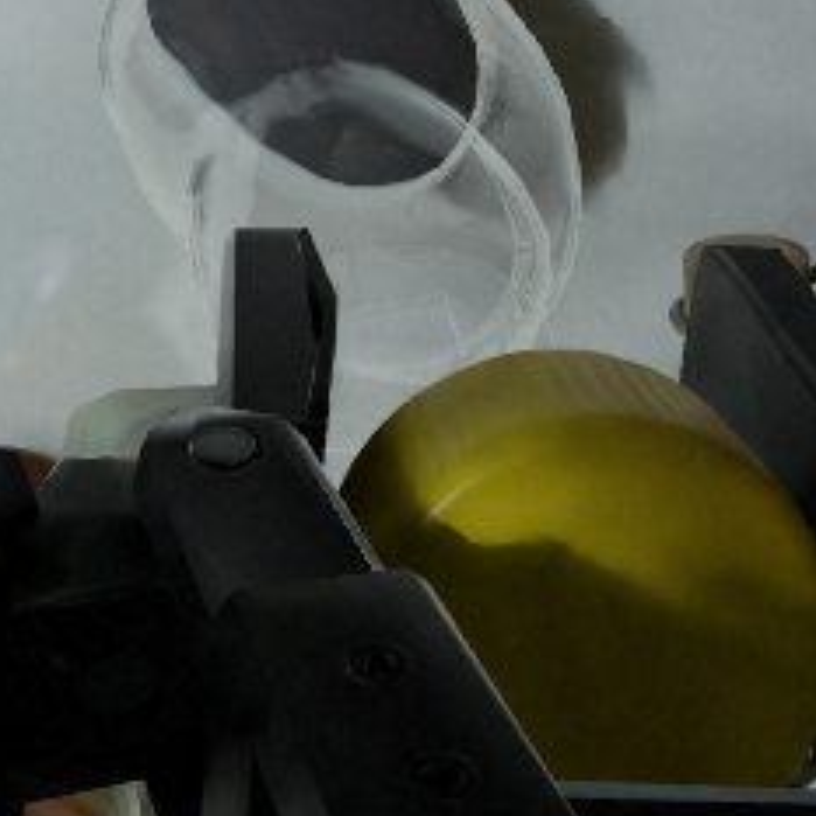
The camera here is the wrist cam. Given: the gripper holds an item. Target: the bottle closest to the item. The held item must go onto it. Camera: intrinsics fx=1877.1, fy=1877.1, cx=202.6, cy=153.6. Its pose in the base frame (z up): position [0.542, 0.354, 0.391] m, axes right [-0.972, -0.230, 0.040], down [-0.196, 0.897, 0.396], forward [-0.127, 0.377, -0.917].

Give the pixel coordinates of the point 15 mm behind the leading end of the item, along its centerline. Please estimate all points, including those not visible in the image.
[593, 652]
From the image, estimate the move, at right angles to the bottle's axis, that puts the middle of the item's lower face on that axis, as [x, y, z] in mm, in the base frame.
[0.7, 14.3, 0.0]
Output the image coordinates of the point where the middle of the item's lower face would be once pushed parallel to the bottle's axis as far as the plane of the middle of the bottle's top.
[476, 364]
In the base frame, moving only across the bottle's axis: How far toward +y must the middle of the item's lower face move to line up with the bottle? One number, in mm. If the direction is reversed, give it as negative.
14.3
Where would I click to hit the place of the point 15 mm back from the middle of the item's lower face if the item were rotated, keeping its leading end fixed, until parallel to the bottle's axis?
[592, 696]
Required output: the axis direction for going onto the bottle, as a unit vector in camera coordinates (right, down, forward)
[-0.04, -0.40, 0.92]
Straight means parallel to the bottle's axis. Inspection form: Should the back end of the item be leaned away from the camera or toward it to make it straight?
The back end should be leaned 13° away from the camera.
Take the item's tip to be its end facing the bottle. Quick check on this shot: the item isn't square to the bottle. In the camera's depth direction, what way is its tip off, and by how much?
Away from the camera, 13°
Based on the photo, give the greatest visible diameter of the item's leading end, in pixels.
456 px
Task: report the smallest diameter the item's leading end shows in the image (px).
424 px
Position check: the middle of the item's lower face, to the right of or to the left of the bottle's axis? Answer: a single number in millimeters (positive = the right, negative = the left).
7.9
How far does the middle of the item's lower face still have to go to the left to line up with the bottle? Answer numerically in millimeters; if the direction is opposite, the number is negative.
7.9
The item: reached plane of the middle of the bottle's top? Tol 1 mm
No
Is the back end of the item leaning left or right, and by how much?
Right, 4°
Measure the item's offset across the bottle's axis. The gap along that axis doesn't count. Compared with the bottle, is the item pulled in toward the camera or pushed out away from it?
Pulled in
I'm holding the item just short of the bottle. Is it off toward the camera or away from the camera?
It's off toward the camera.
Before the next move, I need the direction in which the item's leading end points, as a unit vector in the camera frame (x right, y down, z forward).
[-0.03, -0.18, 0.98]
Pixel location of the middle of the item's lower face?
[547, 566]
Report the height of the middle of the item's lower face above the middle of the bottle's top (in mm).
30.9 mm
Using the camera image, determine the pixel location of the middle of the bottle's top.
[426, 492]
